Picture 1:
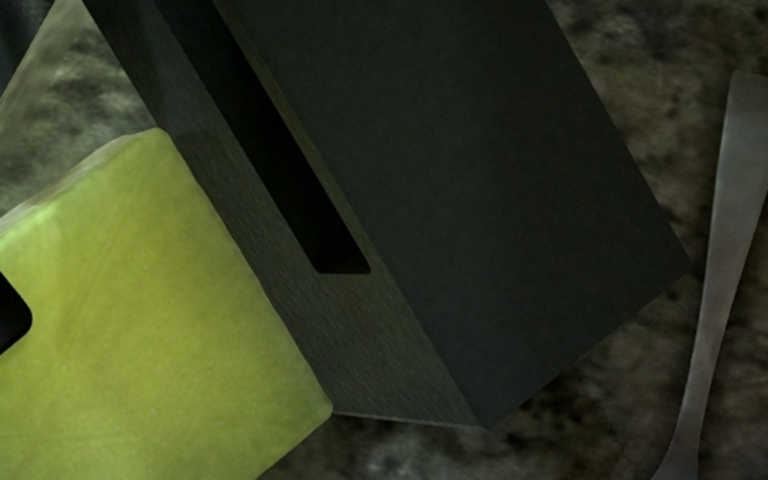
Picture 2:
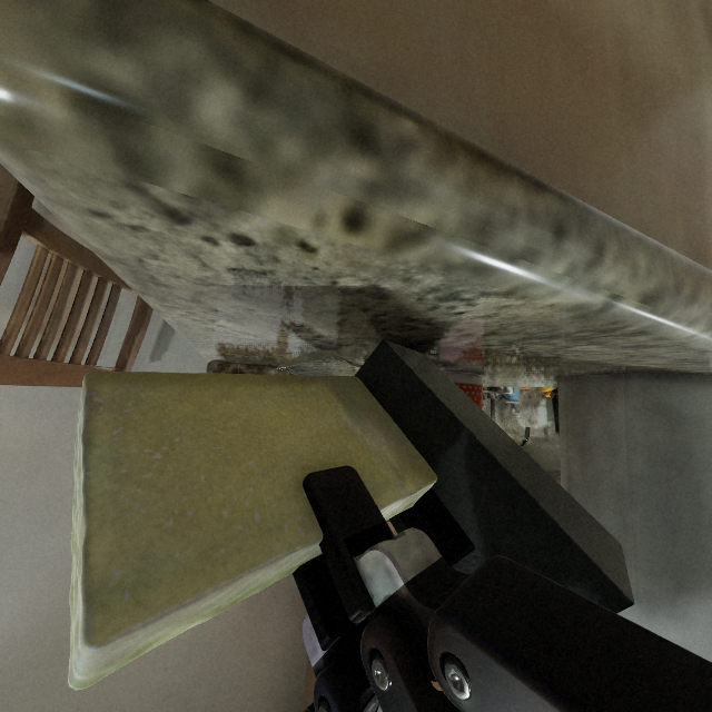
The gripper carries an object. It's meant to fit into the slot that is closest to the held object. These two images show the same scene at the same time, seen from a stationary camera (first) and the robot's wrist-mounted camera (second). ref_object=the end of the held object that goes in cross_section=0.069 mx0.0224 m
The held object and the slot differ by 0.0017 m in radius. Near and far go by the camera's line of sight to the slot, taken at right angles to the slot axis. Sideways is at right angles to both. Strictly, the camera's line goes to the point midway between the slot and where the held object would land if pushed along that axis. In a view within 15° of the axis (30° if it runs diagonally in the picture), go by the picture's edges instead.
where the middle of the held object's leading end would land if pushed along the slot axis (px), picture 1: [284, 231]
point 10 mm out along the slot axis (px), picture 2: [397, 495]
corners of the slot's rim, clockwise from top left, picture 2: [383, 422], [476, 548], [437, 577], [357, 451]
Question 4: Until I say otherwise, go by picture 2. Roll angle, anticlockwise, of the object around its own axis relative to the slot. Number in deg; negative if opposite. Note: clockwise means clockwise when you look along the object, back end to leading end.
1
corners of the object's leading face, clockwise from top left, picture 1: [118, 134], [167, 122], [342, 407], [288, 410]
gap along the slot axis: 15 mm
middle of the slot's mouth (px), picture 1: [253, 120]
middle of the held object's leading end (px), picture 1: [230, 271]
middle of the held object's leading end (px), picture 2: [382, 434]
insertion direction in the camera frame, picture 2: [0.63, 0.16, 0.76]
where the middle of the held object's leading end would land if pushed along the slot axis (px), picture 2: [397, 432]
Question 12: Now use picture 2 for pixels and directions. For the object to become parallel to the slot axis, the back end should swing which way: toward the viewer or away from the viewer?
toward
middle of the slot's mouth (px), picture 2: [407, 491]
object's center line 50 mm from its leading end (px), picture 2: [305, 450]
